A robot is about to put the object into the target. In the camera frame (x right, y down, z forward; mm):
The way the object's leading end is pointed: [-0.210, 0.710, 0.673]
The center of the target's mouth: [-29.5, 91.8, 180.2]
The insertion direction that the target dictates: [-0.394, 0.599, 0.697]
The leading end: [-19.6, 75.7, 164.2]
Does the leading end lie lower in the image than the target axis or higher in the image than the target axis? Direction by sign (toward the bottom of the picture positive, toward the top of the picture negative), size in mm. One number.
-2
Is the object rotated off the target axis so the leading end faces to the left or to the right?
right
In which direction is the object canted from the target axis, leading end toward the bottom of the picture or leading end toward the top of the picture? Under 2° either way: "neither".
down
